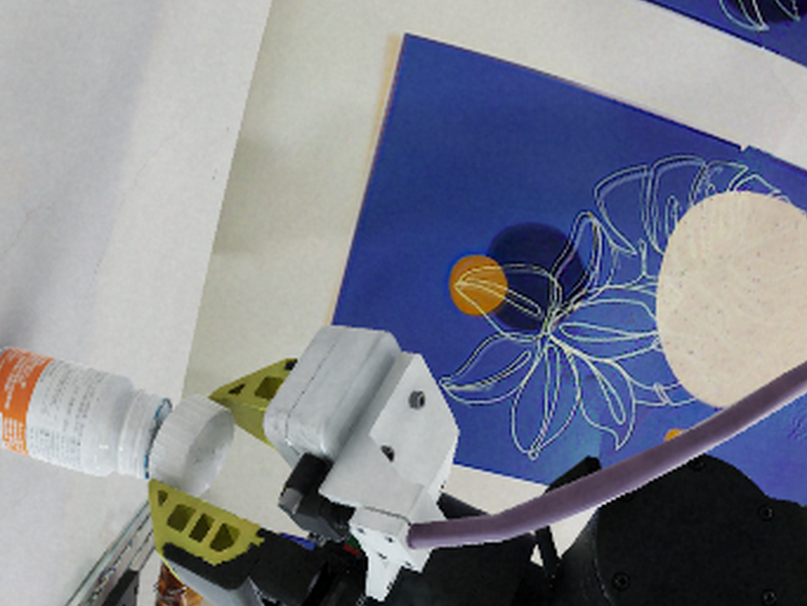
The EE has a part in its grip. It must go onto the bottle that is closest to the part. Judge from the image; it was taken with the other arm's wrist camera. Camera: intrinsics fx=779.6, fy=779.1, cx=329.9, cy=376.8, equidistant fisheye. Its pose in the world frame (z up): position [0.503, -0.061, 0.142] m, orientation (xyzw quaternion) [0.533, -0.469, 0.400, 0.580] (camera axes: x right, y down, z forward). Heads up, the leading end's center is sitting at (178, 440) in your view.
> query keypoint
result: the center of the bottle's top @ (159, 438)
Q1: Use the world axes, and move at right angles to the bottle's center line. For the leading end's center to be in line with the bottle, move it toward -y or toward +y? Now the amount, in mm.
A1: Can't tell exactly from this view: probably between 4 mm -y and 10 mm +y. A closer look or another angle would help.

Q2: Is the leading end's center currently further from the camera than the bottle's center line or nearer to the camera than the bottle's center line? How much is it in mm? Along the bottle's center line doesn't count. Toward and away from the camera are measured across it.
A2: Hard to tell from this view: somewhere between 13 mm nearer and 7 mm further. A closer look or another angle would help.

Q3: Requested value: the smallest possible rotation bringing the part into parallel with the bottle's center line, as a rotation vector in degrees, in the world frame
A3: [17, 8, 0]

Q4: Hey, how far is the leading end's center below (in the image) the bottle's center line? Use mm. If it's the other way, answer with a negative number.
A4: -1

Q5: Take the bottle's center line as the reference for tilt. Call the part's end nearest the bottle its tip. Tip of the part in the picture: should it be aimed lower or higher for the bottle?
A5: lower

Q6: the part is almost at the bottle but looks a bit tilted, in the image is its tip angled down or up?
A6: its tip is angled up.

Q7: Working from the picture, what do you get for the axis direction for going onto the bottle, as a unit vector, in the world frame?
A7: [0.00, 0.00, -1.00]

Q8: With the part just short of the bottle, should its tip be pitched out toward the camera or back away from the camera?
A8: Out toward the camera

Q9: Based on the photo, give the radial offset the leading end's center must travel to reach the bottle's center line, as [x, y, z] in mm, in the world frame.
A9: [-1.5, -0.7, 0.0]
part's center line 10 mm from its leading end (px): (198, 450)
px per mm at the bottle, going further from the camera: 0.5
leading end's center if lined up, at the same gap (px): (177, 443)
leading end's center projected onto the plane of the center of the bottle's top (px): (159, 435)
